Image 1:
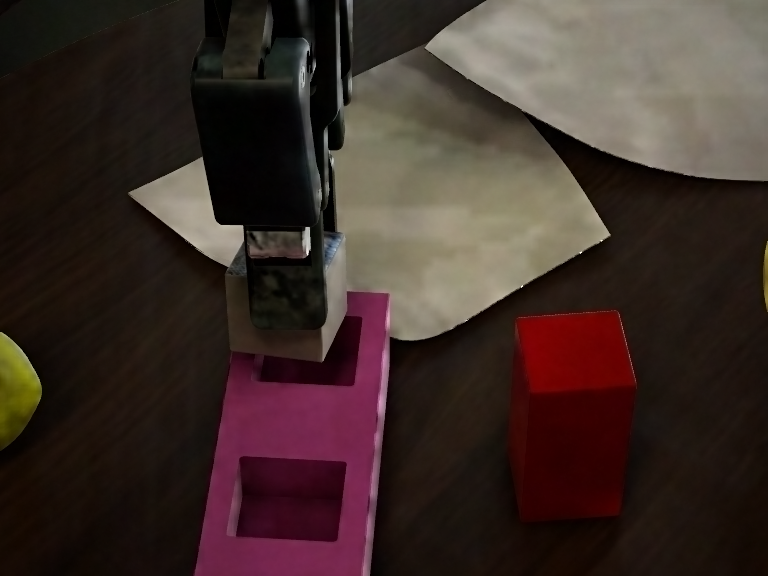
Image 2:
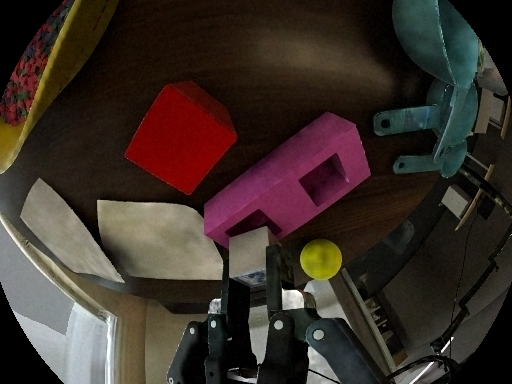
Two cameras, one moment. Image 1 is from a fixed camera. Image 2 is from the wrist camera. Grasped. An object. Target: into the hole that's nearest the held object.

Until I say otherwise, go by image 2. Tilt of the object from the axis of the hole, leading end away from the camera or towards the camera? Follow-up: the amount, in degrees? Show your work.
Leading end at (256, 241)
20 mm back along its center line: (259, 267)
If it were straight, that would be at (263, 265)
The difference has a component of 1.8 px away from the camera
At about 0.79 px/mm, that's 1.8 / 0.79 = 2.3 mm
Its back end leans asin(2.3 / 20) = 7° that way, so its leading end points towards the camera
=> towards, 7 degrees
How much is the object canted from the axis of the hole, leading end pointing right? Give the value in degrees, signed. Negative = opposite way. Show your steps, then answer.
Leading end at (256, 241)
20 mm back along its center line: (259, 267)
If it were straight, that would be at (263, 265)
The difference has a component of 4.1 px left
At about 1.6 px/mm, that's 4.1 / 1.6 = 2.6 mm
Its back end leans asin(2.6 / 20) = 7° that way, so its leading end points right
=> 7
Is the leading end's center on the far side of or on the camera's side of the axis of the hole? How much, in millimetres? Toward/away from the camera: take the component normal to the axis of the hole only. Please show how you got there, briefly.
Image 2: leading end at (256, 241), hole at (254, 231)
Image 1: leading end at (289, 331), hole at (307, 348)
Let g be the gap along the axis, d the offset away from image 2's camera, and s the offset to the right in image 2
s ≈ -0.6 mm
In image 2 it looks 6.7 mm out along the axis: 0.75 g + 0.66 d = 6.7
In image 1 it looks -5.1 mm across the axis (right is positive): -0.83 d - 0.56 s = -5.1
Solving: g = 3.2 mm, d = 6.5 mm
=> far side, 6.5 mm
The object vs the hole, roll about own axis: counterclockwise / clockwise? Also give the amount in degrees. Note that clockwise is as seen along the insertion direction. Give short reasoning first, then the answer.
Across its leading end, its midline runs from (239, 246) to (274, 235)
Matched to the hole, that would run from (241, 247) to (273, 233)
So it's rolled about 10° clockwise
=> clockwise, 10 degrees
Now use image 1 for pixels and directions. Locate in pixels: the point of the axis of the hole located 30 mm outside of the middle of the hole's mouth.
(304, 275)
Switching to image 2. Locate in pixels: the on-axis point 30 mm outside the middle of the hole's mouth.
(265, 269)
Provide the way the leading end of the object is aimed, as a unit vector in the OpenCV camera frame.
[-0.09, -0.69, 0.72]
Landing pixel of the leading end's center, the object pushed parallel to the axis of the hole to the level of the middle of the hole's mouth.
(255, 237)
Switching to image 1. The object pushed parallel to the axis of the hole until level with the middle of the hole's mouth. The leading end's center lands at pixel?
(289, 338)
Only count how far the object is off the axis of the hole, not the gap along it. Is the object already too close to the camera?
No
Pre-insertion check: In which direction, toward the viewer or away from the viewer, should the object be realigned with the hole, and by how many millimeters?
Toward the viewer, 4.2 mm
